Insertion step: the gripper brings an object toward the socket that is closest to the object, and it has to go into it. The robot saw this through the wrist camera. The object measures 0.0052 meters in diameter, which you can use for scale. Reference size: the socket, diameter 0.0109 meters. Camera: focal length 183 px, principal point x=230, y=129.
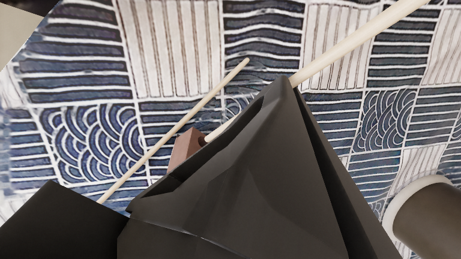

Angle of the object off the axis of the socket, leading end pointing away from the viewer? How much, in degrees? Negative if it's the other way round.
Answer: 16
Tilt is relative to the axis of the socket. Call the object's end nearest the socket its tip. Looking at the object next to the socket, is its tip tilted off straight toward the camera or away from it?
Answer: Its tip is tilted off away from the camera.
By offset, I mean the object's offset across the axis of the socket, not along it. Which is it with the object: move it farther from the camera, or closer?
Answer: Move it farther from the camera, 4 mm.
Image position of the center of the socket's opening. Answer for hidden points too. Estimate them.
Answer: x=203, y=142
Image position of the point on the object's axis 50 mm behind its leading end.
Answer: x=248, y=111
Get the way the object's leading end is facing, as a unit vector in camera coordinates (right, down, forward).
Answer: [-0.57, 0.36, 0.74]
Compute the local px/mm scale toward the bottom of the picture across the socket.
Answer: 1.2
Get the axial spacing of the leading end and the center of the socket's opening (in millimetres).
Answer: 8 mm
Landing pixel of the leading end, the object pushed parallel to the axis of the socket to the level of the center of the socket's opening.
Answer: x=200, y=143
